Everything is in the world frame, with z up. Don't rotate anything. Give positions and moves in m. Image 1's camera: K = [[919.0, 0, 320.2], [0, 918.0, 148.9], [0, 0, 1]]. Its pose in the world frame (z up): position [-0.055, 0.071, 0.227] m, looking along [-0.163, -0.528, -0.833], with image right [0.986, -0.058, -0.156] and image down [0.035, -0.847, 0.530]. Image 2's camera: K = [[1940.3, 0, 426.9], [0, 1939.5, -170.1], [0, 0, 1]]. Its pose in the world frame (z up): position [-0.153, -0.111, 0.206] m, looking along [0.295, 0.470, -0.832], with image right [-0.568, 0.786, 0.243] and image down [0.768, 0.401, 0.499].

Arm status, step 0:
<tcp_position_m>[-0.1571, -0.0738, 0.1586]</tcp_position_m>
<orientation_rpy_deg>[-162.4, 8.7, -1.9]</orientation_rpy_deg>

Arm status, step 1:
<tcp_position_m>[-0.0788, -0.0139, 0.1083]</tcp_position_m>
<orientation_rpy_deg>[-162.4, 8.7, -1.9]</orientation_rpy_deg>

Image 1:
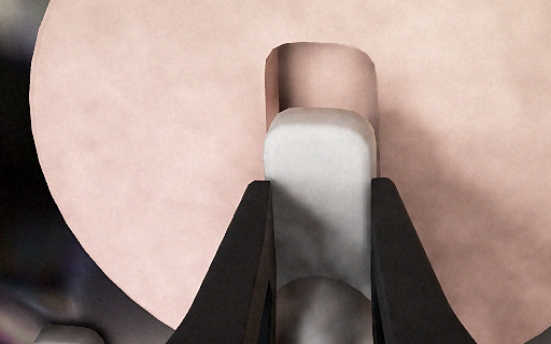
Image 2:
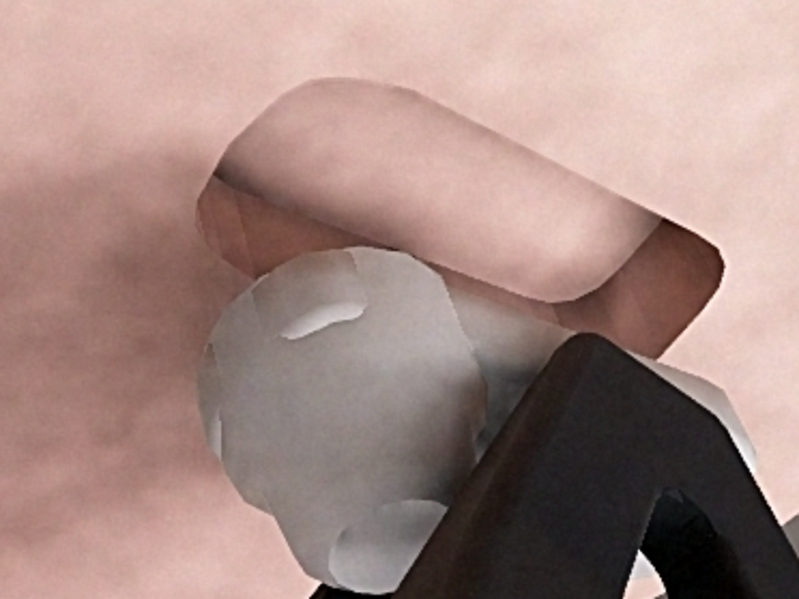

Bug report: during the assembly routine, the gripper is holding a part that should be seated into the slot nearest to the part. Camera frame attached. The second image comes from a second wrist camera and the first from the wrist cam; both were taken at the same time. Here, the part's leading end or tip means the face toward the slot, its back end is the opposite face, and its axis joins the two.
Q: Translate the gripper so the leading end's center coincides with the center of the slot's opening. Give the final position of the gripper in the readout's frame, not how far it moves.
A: [-0.0815, -0.0111, 0.0944]
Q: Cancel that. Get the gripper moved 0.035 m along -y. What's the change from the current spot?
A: [0.0000, -0.0350, 0.0000]
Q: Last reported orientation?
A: [-162.4, 8.7, -1.9]
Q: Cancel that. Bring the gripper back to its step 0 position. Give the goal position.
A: [-0.1571, -0.0738, 0.1586]
